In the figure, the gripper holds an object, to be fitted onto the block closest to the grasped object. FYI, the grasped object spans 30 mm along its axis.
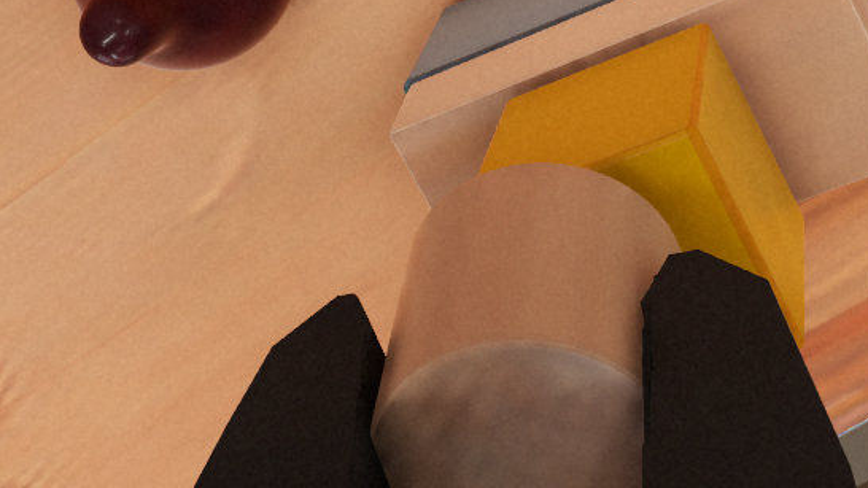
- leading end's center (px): (546, 279)
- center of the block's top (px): (632, 283)
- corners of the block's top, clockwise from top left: (456, 215), (695, 124), (808, 350), (575, 429)
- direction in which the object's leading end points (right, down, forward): [0.05, -0.46, 0.89]
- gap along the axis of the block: 7.0 mm
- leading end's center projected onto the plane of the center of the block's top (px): (555, 246)
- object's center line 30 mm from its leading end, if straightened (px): (501, 452)
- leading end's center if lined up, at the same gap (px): (626, 317)
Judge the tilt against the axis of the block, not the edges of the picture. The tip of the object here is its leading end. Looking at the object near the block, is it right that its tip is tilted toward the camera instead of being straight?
Yes
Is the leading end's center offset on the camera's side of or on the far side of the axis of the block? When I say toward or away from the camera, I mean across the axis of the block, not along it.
camera's side
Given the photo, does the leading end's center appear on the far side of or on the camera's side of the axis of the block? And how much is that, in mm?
camera's side, 2.4 mm
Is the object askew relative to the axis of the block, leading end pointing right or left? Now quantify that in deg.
left, 5°
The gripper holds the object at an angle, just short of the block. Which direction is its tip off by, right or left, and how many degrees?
Left, 5 degrees
